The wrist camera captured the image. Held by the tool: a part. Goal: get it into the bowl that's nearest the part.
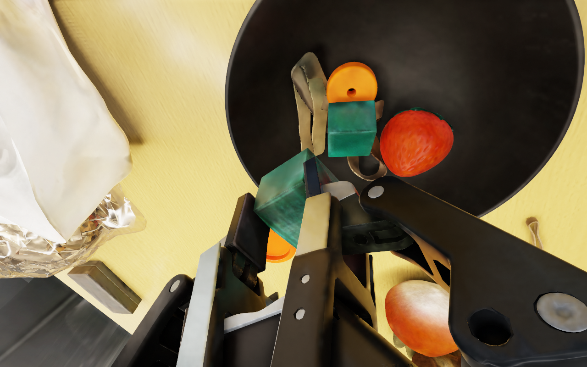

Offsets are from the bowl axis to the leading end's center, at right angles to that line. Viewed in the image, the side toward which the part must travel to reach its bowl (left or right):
Right
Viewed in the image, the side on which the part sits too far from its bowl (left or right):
Left
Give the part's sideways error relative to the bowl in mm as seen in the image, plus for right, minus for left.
-34.9 mm
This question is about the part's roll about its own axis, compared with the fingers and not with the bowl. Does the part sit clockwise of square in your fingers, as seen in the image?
No
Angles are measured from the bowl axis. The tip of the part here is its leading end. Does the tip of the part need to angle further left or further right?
Further right
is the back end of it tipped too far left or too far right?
right
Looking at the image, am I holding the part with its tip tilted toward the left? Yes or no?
Yes
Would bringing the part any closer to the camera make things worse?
No
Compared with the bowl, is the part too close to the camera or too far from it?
Too far
